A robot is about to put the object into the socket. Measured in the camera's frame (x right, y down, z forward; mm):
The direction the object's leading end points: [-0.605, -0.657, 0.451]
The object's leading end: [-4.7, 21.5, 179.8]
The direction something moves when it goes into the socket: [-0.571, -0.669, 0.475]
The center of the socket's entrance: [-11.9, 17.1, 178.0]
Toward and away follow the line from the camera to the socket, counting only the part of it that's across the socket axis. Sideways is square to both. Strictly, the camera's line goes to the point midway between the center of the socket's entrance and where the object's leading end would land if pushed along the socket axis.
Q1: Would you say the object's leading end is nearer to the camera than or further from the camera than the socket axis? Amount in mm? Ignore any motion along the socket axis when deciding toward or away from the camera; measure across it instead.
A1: further, 5 mm
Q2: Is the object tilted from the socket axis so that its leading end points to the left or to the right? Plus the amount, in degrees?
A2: left, 2°
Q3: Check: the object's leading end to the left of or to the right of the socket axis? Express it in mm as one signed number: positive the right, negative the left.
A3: 3
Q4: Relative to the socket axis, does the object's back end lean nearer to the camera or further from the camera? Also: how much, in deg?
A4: further, 1°
